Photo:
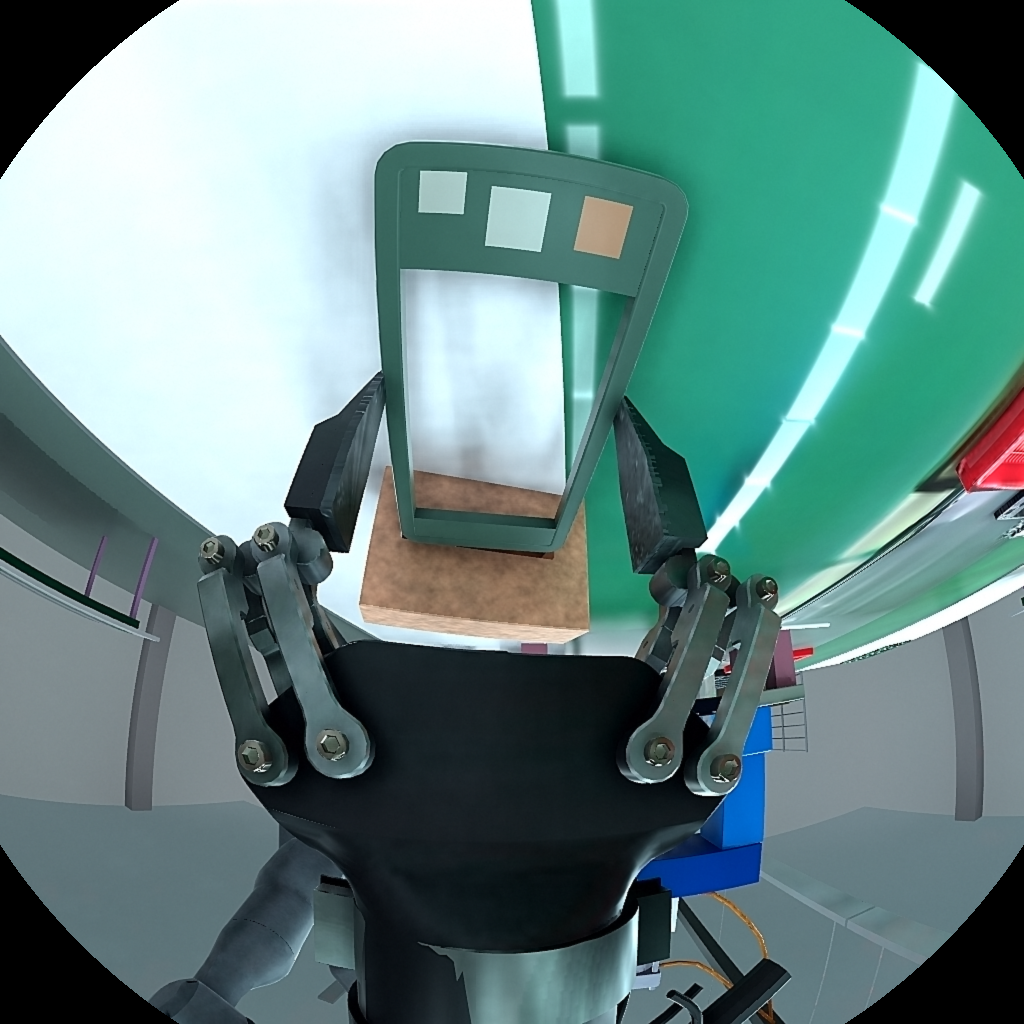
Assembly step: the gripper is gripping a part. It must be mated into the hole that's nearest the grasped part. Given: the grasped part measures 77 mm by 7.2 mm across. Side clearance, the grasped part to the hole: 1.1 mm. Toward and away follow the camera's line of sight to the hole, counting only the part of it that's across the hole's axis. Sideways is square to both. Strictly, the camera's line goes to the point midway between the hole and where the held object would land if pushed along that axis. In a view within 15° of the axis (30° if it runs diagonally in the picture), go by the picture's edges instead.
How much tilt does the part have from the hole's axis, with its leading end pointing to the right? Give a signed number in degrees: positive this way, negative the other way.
11
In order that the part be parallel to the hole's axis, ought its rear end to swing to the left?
no
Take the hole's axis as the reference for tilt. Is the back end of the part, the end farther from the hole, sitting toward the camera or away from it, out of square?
Away from it
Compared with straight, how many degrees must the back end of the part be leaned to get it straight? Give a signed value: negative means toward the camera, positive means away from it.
-5°
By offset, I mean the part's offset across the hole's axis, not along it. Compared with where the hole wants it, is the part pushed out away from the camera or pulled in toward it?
Pulled in
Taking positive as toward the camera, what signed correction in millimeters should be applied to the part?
-3.5 mm
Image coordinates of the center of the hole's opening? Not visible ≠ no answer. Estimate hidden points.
[479, 541]
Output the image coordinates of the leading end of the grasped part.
[482, 542]
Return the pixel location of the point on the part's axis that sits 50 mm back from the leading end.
[491, 473]
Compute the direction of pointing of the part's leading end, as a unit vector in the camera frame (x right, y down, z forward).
[-0.13, 0.60, 0.79]
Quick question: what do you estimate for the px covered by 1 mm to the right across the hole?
2.0
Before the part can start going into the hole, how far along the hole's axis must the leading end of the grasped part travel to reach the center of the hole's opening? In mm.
6.7 mm
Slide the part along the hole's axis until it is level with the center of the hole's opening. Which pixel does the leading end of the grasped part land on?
[479, 548]
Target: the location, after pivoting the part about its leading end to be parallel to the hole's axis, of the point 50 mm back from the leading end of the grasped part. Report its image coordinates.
[508, 491]
